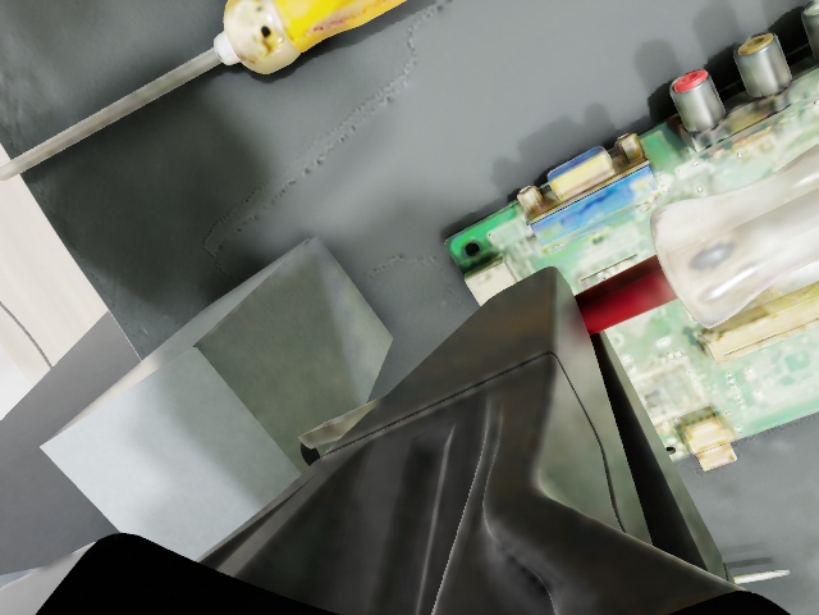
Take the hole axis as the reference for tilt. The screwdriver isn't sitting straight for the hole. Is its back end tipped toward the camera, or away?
Toward
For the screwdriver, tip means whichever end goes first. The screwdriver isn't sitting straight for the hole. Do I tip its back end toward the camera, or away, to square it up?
Away
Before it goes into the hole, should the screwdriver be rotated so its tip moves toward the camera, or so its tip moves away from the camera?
It should be rotated so its tip moves toward the camera.
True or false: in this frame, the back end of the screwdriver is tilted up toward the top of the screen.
False
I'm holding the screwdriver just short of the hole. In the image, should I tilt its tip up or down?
Down
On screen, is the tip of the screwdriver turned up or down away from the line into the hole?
up
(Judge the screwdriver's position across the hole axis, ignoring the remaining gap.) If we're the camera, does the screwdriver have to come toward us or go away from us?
away from us
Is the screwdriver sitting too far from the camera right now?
No
